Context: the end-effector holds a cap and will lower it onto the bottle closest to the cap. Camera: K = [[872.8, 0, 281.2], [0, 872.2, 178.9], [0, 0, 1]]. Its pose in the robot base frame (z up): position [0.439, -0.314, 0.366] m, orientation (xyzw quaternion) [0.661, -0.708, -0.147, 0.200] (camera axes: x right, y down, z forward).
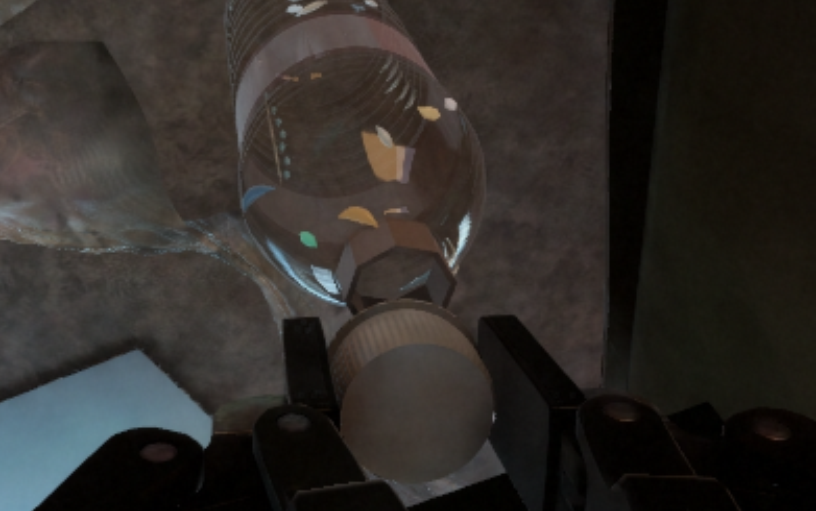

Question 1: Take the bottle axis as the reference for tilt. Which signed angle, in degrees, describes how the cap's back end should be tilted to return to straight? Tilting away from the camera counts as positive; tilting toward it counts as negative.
+15°
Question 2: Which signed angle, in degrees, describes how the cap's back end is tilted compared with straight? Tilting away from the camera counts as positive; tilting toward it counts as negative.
-15°
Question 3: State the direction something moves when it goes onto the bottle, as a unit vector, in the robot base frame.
[0.00, 0.00, -1.00]
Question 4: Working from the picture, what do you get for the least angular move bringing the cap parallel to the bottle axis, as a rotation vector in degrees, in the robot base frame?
[2, -15, 0]
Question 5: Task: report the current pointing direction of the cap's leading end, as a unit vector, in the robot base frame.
[-0.26, -0.03, -0.97]
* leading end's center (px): (401, 374)
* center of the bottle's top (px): (400, 292)
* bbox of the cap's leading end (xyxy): [321, 298, 480, 446]
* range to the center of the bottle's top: 19.0 cm
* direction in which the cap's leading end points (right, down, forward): [-0.05, -0.23, 0.97]
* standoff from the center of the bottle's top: 24 mm
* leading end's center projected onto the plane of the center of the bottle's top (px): (377, 297)
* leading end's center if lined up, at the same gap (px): (427, 368)
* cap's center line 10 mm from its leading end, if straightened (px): (412, 411)
